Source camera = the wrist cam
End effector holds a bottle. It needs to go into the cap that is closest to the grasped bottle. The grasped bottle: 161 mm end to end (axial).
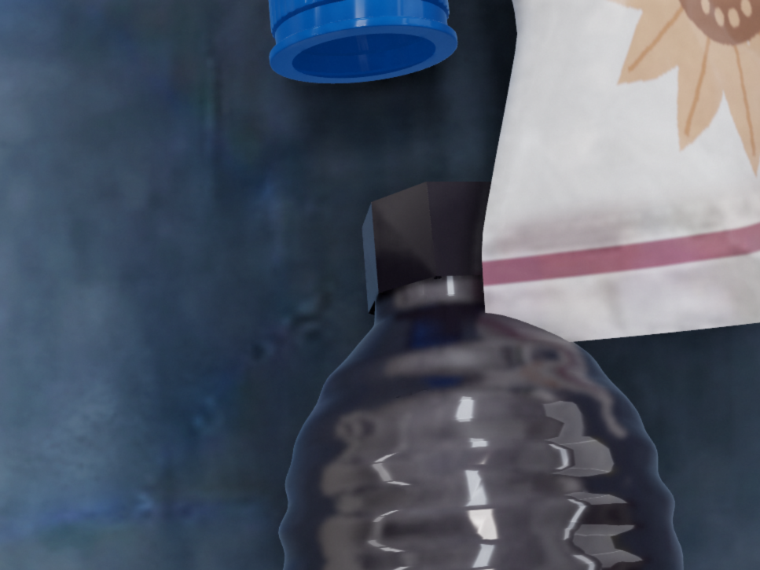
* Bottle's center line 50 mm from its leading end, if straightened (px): (473, 522)
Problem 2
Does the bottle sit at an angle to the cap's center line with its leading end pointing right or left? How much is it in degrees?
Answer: Right, 0.7°
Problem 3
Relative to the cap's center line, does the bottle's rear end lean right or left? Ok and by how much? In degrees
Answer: Left, 0.7°
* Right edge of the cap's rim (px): (436, 48)
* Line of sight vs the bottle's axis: 67.0°
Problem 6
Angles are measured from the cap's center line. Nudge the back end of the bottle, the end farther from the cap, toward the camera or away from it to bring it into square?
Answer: Away from it
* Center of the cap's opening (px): (363, 57)
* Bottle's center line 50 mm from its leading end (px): (474, 534)
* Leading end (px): (440, 214)
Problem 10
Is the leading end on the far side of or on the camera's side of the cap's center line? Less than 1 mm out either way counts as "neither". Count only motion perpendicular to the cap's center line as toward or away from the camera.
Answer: Camera's side
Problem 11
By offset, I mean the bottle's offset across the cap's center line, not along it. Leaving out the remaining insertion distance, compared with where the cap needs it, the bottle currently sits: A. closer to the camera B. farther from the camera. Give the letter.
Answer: A
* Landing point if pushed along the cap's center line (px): (421, 33)
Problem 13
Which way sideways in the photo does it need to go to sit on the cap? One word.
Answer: left
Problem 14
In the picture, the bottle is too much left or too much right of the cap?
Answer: Too much right
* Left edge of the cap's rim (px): (292, 66)
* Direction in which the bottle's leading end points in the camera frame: [-0.07, -0.95, 0.30]
